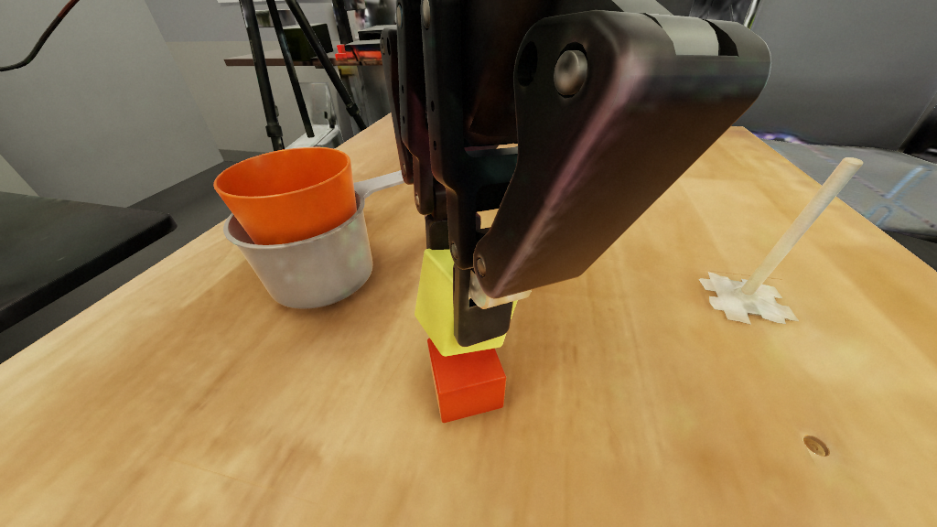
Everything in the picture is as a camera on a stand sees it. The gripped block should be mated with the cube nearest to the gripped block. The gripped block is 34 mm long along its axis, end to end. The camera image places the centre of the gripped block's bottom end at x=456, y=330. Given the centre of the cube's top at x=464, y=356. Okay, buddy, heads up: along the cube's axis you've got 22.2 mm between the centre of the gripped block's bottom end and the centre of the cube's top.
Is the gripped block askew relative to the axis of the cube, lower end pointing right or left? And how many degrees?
13.7 deg left

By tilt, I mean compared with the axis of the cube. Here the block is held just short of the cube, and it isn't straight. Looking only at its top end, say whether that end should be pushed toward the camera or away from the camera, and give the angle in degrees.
Toward the camera, 8.5°

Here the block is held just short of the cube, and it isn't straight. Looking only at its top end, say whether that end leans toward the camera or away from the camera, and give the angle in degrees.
Away from the camera, 8.5°

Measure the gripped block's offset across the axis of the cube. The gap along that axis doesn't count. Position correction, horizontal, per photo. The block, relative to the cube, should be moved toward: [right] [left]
Right

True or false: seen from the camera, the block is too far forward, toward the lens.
True

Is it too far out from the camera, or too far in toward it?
Too far in toward the camera, 2.3 mm.

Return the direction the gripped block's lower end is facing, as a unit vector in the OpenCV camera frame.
[-0.20, 0.85, 0.48]

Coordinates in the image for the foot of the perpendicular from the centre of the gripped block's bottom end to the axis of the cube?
x=462, y=326
